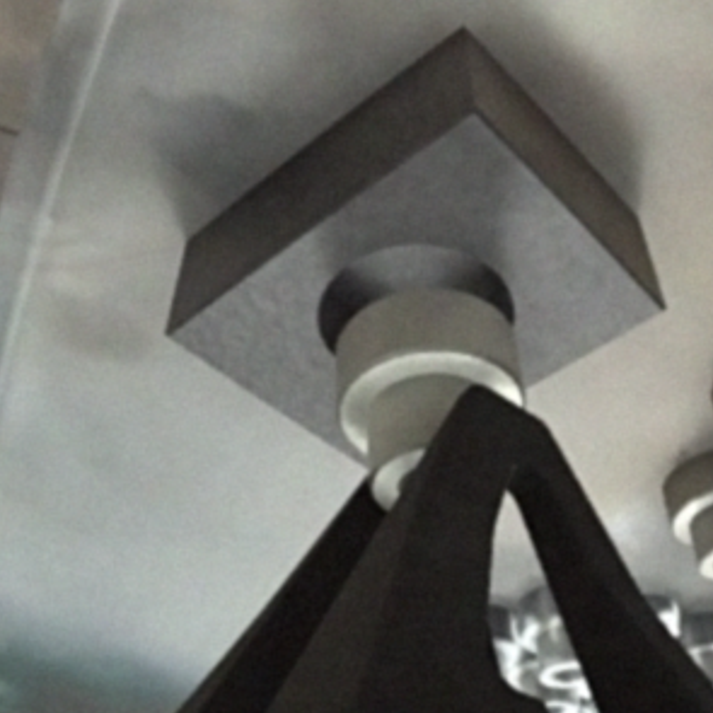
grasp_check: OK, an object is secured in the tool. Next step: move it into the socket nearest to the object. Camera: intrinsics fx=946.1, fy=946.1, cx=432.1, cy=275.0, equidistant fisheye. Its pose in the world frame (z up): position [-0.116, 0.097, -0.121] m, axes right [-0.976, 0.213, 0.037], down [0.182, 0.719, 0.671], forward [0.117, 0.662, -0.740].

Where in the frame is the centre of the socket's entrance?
(416, 320)
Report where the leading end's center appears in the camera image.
(426, 355)
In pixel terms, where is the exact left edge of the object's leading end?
(335, 360)
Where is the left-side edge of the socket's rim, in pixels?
(317, 324)
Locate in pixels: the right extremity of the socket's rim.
(515, 316)
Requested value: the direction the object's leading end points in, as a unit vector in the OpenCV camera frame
[-0.07, -0.67, 0.74]
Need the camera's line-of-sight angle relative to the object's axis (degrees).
47°
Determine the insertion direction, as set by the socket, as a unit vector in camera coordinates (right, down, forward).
[-0.04, -0.67, 0.74]
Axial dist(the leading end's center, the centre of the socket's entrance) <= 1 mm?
No
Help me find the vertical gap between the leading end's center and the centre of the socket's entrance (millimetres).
10.3 mm
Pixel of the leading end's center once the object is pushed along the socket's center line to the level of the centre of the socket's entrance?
(424, 310)
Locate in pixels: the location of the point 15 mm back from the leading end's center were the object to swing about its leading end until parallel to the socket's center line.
(429, 427)
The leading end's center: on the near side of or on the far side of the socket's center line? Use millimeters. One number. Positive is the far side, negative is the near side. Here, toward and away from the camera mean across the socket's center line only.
-2.4
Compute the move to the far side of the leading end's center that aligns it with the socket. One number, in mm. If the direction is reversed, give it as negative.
+2.4
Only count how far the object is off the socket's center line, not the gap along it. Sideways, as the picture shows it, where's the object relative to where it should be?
Too far right
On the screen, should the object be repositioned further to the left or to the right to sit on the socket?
It should be repositioned further to the left.
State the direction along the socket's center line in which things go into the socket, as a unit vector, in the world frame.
[0.00, 0.00, -1.00]
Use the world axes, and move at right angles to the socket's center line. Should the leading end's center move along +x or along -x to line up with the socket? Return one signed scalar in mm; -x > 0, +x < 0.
-1.9
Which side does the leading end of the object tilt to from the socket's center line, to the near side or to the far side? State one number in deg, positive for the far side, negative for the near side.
0
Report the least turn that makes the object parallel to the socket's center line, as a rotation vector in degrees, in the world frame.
[0, 2, 0]
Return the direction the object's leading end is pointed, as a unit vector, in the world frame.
[0.03, -0.01, -1.00]
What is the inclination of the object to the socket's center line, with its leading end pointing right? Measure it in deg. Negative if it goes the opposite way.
-2
